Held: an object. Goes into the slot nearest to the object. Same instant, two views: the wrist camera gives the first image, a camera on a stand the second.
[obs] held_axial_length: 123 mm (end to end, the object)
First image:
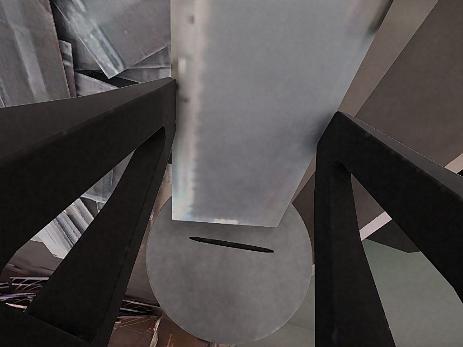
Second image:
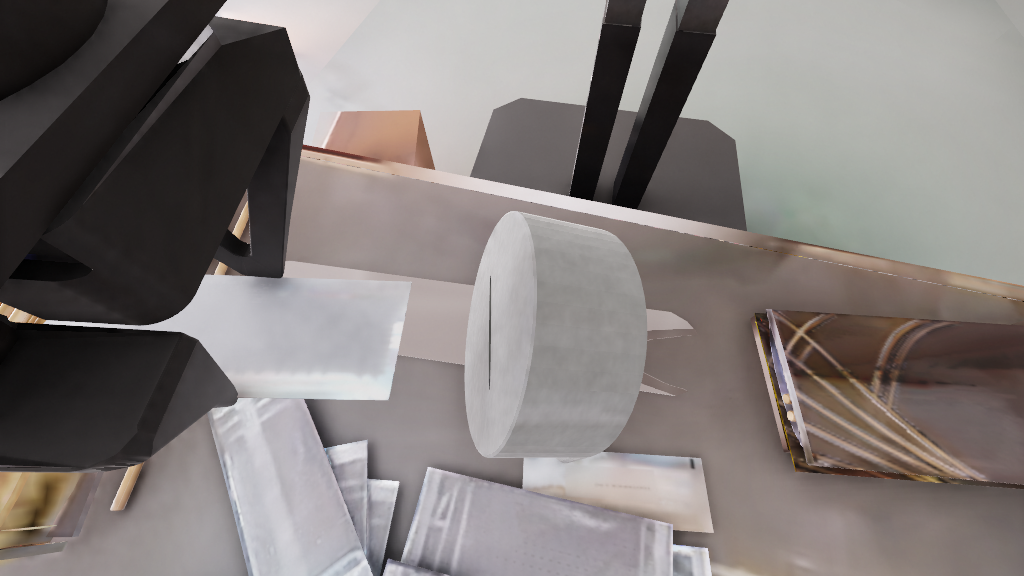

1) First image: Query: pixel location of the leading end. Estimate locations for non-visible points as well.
(225, 223)
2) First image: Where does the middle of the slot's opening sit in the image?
(231, 244)
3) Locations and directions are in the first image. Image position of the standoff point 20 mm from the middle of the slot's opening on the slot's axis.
(235, 234)
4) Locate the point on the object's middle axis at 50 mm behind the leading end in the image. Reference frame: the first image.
(248, 134)
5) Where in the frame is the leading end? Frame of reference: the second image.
(401, 334)
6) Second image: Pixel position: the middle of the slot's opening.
(490, 328)
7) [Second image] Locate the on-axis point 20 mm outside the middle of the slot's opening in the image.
(440, 322)
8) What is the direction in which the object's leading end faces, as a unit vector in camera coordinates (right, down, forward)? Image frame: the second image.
[1.00, 0.03, 0.05]
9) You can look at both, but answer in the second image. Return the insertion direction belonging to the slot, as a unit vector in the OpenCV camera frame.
[0.94, 0.14, 0.30]
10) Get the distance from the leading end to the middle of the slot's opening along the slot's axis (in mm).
33.6 mm
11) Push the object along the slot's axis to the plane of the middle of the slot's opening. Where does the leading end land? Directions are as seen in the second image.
(489, 343)
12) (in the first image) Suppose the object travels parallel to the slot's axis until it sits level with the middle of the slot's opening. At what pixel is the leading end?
(220, 242)
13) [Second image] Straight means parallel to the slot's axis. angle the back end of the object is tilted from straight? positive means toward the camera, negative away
-15°
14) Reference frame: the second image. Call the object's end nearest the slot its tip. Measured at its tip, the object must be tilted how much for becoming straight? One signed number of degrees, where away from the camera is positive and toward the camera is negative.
+15°
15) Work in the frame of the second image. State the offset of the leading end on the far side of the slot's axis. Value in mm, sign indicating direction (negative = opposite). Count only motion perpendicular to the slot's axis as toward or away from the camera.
-2.0
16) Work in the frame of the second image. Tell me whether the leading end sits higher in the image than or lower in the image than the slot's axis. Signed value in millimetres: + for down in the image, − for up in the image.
6.0
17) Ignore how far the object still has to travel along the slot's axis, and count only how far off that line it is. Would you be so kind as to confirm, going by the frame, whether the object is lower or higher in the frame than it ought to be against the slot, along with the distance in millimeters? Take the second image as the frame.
Lower, 6.0 mm
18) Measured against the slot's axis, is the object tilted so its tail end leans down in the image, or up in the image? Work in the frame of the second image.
Down
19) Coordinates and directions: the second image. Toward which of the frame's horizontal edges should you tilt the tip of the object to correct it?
Toward the bottom edge
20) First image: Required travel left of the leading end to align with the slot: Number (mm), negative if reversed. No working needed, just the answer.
-6.3
